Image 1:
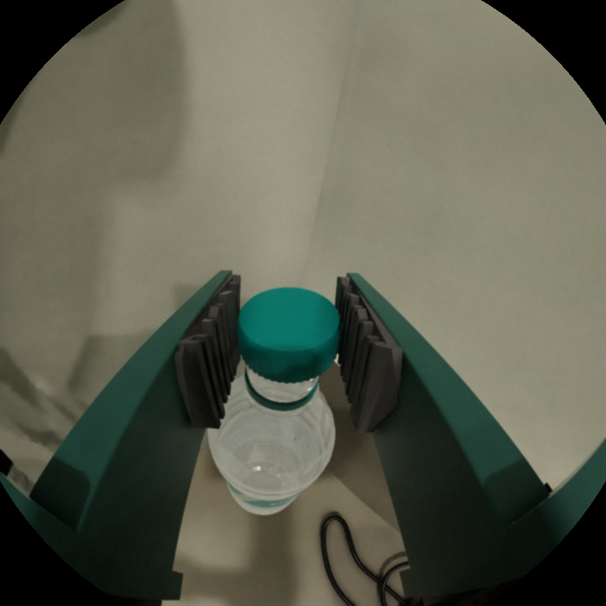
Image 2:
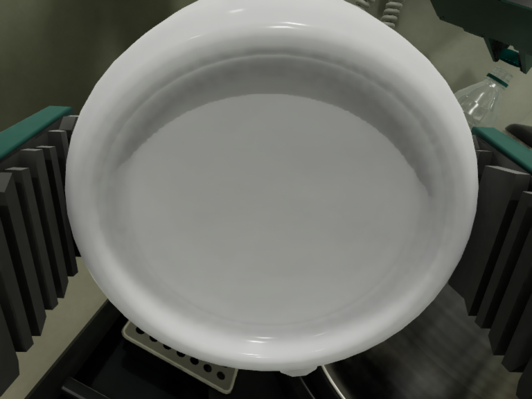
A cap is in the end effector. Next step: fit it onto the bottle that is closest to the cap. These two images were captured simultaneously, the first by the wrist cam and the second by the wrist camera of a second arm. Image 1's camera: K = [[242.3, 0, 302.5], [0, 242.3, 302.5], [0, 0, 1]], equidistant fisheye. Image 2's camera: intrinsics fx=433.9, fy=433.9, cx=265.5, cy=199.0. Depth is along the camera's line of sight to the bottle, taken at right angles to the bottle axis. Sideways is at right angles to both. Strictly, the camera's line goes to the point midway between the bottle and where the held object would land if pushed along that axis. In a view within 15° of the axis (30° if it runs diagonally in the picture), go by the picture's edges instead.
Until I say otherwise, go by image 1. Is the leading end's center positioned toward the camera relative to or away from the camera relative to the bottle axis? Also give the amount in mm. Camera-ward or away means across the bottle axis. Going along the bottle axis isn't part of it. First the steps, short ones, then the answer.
Image 1: leading end at [289, 343], bottle at [285, 355]
Image 2: leading end at [509, 62], bottle at [504, 71]
Let g be the gap along the axis, d the offset away from image 1's camera, and s the offset to the right in image 1
s ≈ 0.5 mm
In image 1 it looks 4.1 mm out along the axis: 0.67 g + 0.74 d = 4.1
In image 2 it looks 11.4 mm out along the axis: 1.0 g - 0.06 d + 0.03 s = 11.4
Solving: g = 11.1 mm, d = -4.5 mm
Answer: Toward, 4.5 mm

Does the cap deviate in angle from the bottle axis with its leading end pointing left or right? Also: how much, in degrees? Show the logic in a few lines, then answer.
Leading end at [289, 343]
10 mm back along its center line: [289, 319]
If it were straight, that would be at [293, 319]
The difference has a component of 4.1 px left
At about 3.37 px/mm, that's 4.1 / 3.37 = 1.2 mm
Its top leans asin(1.2 / 10) = 7° that way, so its leading end points right
Answer: Right, 7 deg

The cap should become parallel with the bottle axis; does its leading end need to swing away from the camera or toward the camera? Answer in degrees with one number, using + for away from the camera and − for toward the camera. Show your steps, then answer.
If it were straight, the cap would be seen about 45° from end-on
It's seen about 44° from end-on
Its top leans 45 - 44 = 1° toward the camera, so its leading end points away from the camera
Answer: -1
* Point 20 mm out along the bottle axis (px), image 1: [293, 313]
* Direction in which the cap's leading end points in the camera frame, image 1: [-0.04, 0.81, 0.59]
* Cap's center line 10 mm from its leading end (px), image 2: [514, 55]
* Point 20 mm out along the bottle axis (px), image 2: [515, 57]
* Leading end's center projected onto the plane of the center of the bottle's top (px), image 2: [503, 70]
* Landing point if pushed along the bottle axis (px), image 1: [285, 364]
